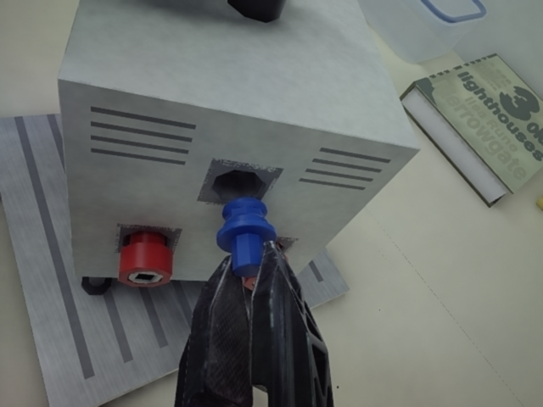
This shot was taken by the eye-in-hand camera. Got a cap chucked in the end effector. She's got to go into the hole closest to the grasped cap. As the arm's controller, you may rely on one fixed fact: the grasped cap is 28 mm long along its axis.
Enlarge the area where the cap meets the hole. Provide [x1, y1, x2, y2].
[150, 150, 330, 330]
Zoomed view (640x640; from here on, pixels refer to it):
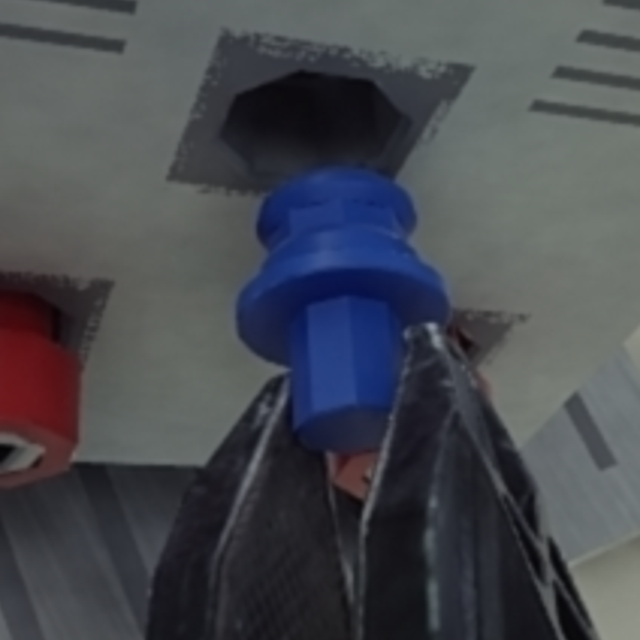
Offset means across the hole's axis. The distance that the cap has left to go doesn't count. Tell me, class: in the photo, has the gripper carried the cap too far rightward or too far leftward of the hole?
It has carried it too far rightward.
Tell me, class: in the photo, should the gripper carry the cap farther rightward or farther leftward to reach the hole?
It should carry it farther leftward.
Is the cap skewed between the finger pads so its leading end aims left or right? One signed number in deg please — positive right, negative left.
-1
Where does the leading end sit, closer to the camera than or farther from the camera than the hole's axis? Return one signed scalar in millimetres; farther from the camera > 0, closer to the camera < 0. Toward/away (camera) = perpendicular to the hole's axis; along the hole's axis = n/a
8.9
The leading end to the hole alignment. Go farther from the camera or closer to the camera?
closer
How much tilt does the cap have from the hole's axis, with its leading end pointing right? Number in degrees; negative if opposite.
1
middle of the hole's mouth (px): (310, 131)
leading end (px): (335, 203)
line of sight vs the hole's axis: 54°
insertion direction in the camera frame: [-0.11, -0.83, 0.55]
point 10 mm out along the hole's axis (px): (316, 207)
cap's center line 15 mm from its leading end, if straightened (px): (345, 321)
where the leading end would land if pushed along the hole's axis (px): (332, 175)
